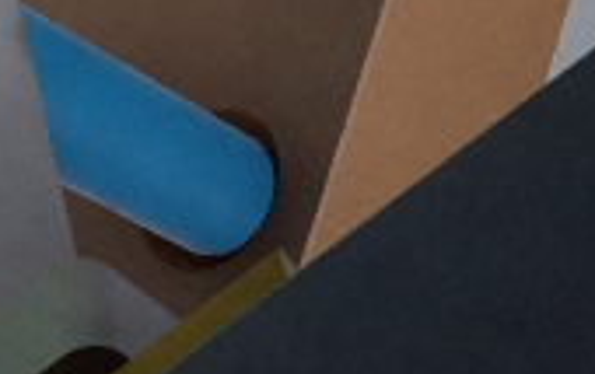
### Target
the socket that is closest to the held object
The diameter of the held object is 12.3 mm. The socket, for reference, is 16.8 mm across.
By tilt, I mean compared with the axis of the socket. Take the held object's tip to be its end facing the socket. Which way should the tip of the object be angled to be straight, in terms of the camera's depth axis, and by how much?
Toward the camera, 2°

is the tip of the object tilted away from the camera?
yes

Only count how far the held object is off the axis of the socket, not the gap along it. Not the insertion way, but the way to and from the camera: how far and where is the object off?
3.1 mm too close to the camera

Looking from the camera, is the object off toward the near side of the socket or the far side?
Near side

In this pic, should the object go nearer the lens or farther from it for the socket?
Farther
